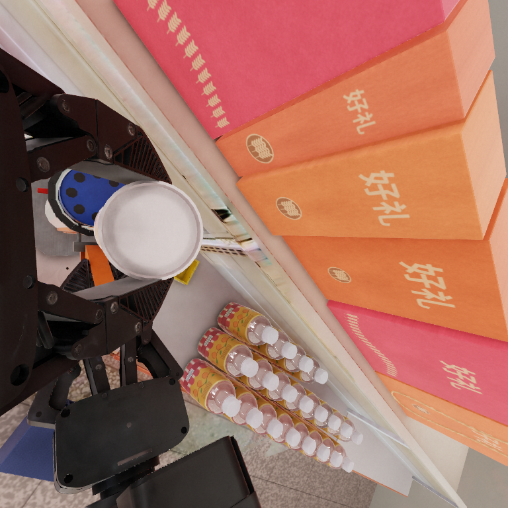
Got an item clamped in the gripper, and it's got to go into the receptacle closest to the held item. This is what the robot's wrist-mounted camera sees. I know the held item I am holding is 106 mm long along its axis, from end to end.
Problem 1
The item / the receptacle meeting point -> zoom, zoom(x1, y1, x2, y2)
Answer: zoom(0, 110, 230, 340)
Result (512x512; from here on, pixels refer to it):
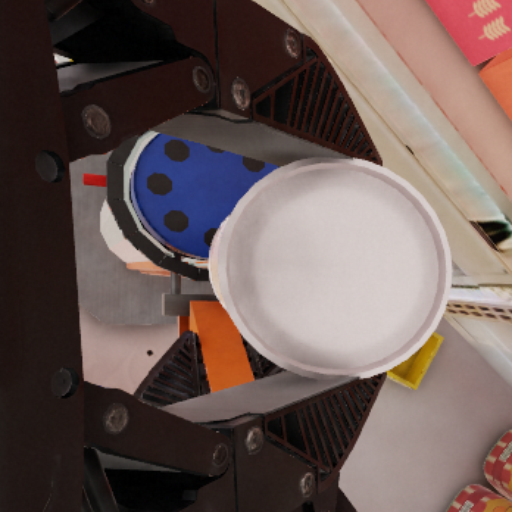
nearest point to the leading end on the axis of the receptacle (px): [230, 184]
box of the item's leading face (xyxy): [208, 193, 365, 338]
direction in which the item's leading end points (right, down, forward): [-0.51, -0.08, 0.85]
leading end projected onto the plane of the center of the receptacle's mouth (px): [273, 267]

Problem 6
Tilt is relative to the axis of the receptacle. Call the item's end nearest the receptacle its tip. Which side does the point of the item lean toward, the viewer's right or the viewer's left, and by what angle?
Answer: The viewer's right, 7°

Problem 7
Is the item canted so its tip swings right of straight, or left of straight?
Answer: Right

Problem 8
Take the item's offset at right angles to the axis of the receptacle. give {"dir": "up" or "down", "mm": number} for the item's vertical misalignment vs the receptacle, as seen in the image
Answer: {"dir": "down", "mm": 32.3}
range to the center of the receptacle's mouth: 31.4 cm
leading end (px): [291, 267]
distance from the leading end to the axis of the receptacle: 38.9 mm
